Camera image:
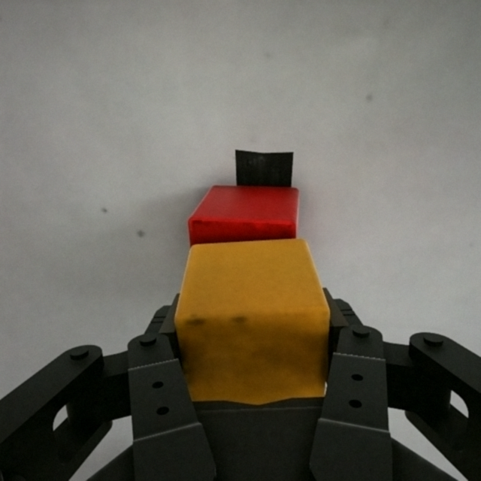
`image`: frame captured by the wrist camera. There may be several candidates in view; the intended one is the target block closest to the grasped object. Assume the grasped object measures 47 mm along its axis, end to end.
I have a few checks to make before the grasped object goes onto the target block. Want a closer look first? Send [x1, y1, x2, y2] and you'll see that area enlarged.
[120, 170, 350, 400]
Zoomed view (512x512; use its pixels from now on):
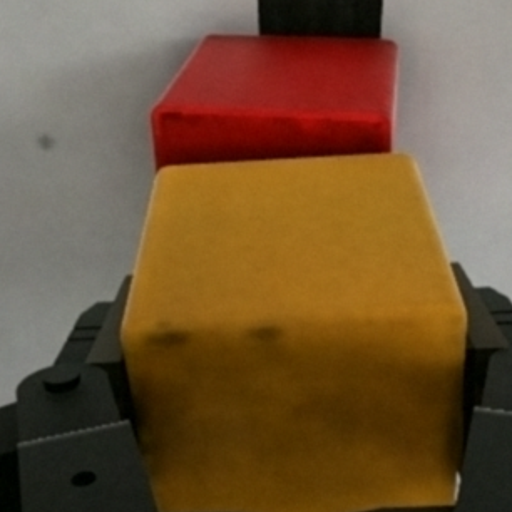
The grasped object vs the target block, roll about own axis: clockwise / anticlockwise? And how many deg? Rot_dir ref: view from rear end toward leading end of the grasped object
2 degrees anticlockwise
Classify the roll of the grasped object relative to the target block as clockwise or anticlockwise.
Anticlockwise
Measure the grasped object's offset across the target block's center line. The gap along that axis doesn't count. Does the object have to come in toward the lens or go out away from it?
in
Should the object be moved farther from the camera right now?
No
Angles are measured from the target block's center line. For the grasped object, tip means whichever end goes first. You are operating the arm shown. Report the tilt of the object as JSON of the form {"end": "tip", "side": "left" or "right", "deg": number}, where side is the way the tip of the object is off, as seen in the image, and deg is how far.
{"end": "tip", "side": "left", "deg": 10}
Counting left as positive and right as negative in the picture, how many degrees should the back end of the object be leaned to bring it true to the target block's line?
10°
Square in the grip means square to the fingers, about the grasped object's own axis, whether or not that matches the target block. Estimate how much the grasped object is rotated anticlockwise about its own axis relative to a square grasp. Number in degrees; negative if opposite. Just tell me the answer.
1
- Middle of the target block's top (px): (269, 223)
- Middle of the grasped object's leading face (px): (290, 260)
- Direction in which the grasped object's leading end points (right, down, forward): [-0.01, -0.47, 0.88]
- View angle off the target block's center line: 33 degrees
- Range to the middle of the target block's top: 16.8 cm
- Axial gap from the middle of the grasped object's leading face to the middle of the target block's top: 5.7 mm
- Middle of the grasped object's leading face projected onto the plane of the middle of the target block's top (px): (294, 245)
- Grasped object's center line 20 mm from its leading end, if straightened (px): (274, 325)
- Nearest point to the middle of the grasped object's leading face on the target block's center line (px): (264, 238)
